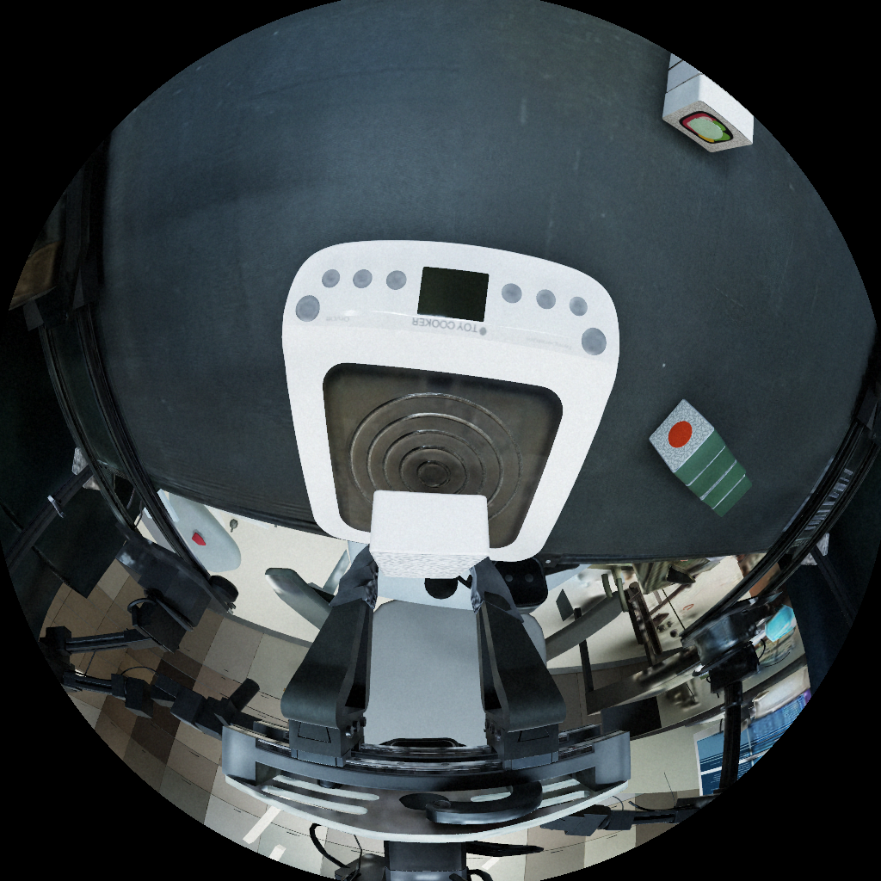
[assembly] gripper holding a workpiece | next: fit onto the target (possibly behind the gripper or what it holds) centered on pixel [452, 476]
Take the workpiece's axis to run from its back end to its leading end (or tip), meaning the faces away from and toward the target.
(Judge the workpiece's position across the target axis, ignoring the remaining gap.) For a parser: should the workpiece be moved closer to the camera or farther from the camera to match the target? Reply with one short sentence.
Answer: It should be moved farther from the camera.

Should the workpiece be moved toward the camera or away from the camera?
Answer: away from the camera

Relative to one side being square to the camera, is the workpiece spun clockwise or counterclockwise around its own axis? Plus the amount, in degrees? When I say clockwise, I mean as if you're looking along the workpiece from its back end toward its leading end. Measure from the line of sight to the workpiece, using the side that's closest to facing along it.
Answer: 3.5 degrees clockwise

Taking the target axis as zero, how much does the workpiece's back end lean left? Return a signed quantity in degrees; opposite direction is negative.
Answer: -6.6

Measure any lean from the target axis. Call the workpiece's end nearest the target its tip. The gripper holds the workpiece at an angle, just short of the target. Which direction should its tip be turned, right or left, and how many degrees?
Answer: Right, 6.6 degrees

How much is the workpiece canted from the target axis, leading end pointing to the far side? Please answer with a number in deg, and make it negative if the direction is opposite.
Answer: -25.2

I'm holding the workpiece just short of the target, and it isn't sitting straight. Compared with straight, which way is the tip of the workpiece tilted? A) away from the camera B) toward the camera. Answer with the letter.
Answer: B

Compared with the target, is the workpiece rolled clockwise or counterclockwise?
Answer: clockwise

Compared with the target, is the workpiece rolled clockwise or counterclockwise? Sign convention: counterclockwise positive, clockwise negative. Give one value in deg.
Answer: -1.9

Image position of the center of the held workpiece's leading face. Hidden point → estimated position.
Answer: (424, 520)

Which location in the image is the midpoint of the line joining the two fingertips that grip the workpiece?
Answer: (422, 542)

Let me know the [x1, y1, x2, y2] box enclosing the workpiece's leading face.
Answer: [373, 486, 488, 540]

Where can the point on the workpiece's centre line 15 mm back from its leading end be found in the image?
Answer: (423, 555)

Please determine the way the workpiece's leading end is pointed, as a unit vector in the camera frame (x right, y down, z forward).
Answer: [0.00, -0.86, 0.52]

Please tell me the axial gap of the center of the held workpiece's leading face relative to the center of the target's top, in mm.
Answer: 35.4

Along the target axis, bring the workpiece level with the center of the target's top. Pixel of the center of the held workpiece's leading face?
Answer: (432, 469)

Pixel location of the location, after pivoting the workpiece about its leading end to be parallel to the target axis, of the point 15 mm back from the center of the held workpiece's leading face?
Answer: (419, 548)
